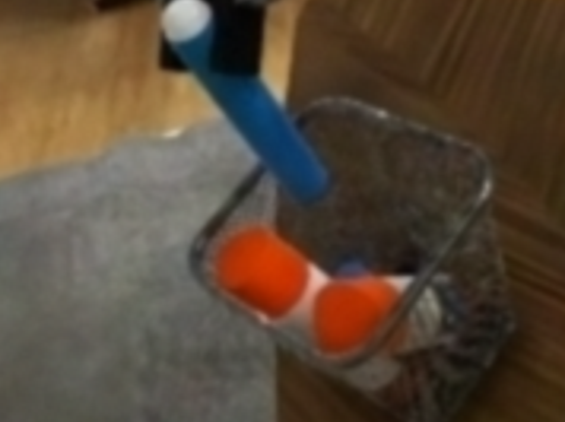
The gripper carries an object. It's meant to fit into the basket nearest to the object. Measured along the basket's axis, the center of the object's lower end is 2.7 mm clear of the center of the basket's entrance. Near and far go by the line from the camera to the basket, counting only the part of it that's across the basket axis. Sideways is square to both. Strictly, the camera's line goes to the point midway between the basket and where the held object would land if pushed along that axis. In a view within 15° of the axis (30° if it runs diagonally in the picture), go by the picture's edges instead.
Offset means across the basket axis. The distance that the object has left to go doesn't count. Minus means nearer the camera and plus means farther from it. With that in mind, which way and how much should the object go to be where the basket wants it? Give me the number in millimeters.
-17.1 mm
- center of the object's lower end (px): (308, 185)
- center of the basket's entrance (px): (330, 217)
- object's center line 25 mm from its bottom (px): (280, 148)
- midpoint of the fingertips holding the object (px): (209, 73)
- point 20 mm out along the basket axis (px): (309, 188)
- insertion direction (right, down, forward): [0.47, 0.62, 0.64]
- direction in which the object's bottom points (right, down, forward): [0.48, 0.61, 0.63]
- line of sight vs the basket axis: 40.4 degrees
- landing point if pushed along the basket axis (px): (310, 189)
